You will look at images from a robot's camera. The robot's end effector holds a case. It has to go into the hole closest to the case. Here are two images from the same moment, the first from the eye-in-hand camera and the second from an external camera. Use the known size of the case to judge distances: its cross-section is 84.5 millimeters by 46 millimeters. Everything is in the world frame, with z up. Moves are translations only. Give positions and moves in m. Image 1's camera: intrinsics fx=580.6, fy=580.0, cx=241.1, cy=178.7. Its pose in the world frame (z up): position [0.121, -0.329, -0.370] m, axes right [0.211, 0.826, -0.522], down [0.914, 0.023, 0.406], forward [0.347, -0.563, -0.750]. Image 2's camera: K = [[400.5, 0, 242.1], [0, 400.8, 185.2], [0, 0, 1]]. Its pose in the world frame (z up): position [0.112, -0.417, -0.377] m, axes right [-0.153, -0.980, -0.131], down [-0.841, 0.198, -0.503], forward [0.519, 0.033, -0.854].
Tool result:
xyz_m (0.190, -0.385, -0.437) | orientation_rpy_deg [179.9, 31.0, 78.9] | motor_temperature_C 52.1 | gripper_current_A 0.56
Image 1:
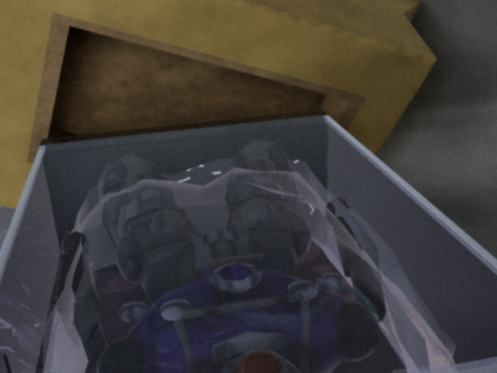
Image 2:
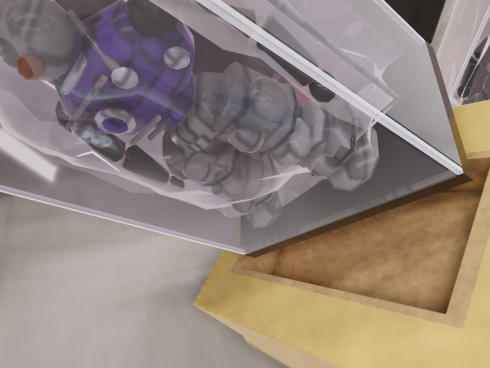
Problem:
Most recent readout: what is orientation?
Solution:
[179.9, 31.0, 78.9]

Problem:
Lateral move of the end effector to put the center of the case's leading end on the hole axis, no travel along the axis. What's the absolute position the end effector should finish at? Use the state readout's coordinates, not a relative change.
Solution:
(0.176, -0.377, -0.435)
